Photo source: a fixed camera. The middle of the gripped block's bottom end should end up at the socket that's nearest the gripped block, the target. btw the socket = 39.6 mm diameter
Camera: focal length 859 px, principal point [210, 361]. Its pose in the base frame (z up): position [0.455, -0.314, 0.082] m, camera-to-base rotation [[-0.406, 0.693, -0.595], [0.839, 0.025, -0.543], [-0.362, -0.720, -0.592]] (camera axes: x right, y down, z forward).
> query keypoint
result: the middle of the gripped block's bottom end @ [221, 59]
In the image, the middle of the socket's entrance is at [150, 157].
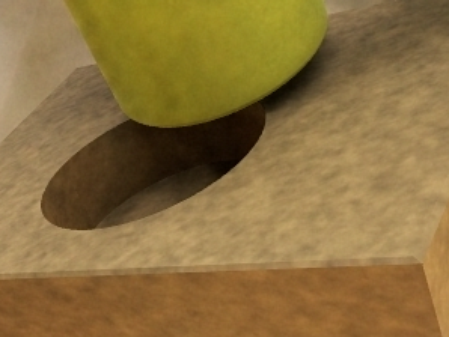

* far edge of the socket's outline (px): [138, 114]
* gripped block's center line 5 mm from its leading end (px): [210, 33]
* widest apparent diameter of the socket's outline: 245 px
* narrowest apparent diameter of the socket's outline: 96 px
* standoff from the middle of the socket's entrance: 5 mm
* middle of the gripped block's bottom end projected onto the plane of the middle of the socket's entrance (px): [231, 85]
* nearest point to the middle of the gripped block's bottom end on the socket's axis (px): [137, 130]

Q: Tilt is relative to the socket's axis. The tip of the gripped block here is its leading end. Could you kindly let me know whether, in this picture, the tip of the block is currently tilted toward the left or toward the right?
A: The tip is tilted toward the right.

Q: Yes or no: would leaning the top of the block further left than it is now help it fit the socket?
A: no

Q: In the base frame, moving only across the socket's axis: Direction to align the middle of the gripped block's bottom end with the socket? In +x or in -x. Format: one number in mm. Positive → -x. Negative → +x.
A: -22

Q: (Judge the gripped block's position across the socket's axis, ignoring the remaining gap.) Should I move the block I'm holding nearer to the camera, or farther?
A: I should move it nearer.

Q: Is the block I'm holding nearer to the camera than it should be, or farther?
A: It's farther than it should be.

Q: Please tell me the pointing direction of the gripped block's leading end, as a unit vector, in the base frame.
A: [-0.13, -0.05, -0.99]

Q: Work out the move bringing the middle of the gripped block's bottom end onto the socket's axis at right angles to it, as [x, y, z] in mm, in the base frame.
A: [21.6, -5.5, 0.0]

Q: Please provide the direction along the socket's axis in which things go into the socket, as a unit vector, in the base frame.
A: [0.00, 0.00, -1.00]

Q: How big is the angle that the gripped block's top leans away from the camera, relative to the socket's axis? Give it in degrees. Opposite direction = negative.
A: -7.4

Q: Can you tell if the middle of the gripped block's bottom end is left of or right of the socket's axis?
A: right

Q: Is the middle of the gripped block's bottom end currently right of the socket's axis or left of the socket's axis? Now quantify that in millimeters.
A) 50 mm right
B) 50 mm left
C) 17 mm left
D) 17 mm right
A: D
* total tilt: 7.7°
